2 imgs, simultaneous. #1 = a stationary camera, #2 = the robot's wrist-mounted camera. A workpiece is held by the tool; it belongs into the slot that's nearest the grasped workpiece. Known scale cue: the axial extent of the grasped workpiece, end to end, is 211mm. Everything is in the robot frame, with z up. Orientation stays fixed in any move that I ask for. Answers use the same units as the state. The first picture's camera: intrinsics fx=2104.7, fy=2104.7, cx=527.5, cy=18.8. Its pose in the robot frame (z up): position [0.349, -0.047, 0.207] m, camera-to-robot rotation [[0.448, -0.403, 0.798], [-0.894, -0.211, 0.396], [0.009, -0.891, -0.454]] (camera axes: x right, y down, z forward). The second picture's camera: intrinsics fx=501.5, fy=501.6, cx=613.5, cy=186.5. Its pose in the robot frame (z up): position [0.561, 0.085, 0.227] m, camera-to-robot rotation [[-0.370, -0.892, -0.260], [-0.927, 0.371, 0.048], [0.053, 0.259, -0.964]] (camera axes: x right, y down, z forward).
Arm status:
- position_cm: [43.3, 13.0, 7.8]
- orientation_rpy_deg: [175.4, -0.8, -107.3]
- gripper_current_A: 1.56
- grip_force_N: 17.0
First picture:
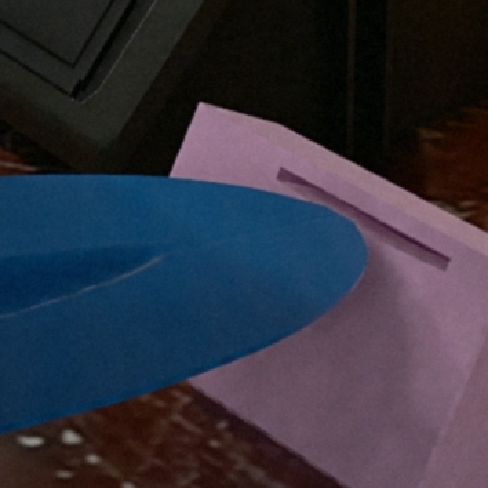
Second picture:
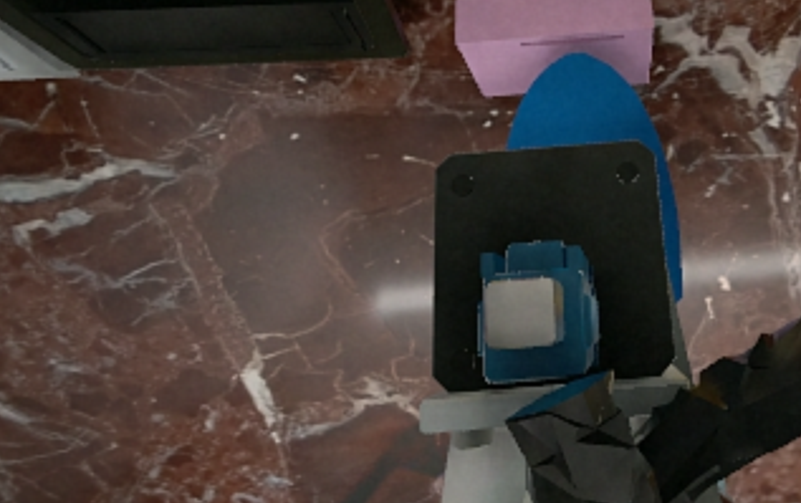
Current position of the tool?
[43.3, 13.0, 7.8]

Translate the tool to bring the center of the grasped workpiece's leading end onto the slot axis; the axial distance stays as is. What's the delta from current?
[0.0, 0.1, 0.0]
